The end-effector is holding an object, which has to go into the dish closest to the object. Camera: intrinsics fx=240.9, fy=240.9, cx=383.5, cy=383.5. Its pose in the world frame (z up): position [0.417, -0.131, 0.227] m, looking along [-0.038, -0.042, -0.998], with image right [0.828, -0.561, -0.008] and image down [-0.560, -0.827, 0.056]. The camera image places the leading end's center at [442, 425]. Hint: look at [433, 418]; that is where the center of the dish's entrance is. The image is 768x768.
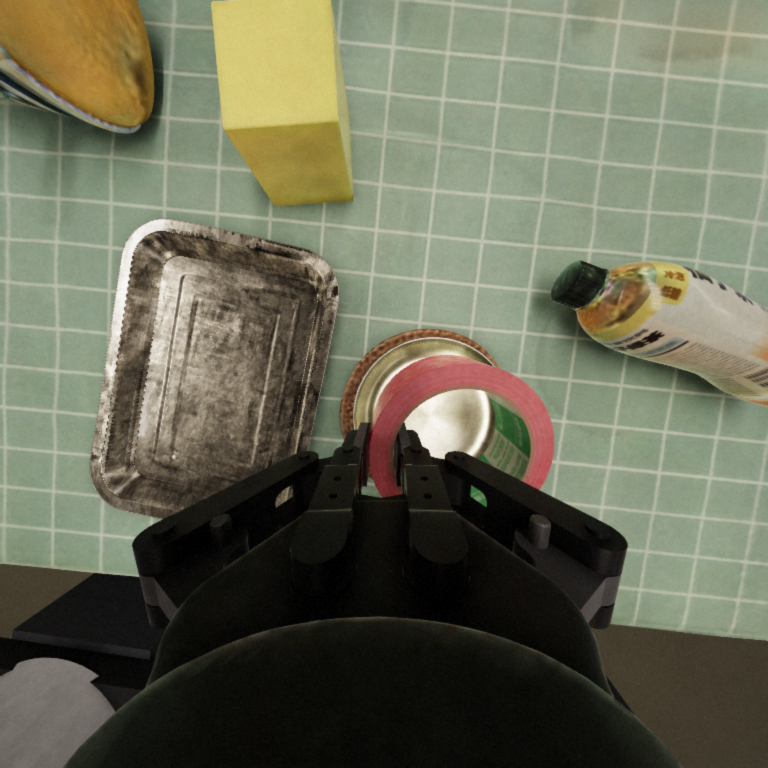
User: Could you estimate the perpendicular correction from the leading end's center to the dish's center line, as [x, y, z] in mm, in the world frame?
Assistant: [-1.0, -0.9, 0.0]

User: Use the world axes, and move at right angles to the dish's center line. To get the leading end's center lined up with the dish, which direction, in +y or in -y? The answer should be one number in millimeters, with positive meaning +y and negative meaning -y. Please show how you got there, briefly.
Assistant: Move right ≈ -0.3 mm, along [0.83, -0.56, 0.00]
Move down in the image ≈ 1.3 mm, along [-0.56, -0.83, 0.00]
y: -0.3 × -0.56 + 1.3 × -0.83 = -0.9 mm
Answer: -0.9

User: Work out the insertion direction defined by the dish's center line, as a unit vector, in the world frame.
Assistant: [0.00, 0.00, -1.00]

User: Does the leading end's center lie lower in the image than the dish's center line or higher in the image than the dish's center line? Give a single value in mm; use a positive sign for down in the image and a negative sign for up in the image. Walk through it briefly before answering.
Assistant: Leading end at [442, 425], dish at [433, 418]
Gap along the axis ≈ 34.2 mm
Pushed straight in, it lands at [433, 416]
Its miss has a component of 1.5 px up in the image
Scale that way ≈ 1.15 px/mm
Offset = 1.5 / 1.15 = 1.3 mm
Answer: -1.3

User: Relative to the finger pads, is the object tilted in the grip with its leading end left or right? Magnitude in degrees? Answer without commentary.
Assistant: 0 degrees

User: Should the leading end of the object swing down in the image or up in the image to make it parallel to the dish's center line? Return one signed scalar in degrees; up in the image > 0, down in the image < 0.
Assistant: -10

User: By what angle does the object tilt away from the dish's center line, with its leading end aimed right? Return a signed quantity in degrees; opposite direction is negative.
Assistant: 0

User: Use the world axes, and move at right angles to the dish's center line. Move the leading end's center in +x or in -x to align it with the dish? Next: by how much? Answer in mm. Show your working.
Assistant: Move right ≈ -0.3 mm, along [0.83, -0.56, 0.00]
Move down in the image ≈ 1.3 mm, along [-0.56, -0.83, 0.00]
x: -0.3 × 0.83 + 1.3 × -0.56 = -1.0 mm
Answer: -x, 1.0 mm
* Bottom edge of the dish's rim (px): [432, 493]
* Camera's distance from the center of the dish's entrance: 21.4 cm
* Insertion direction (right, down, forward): [0.01, -0.06, 1.00]
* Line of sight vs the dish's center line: 16 degrees
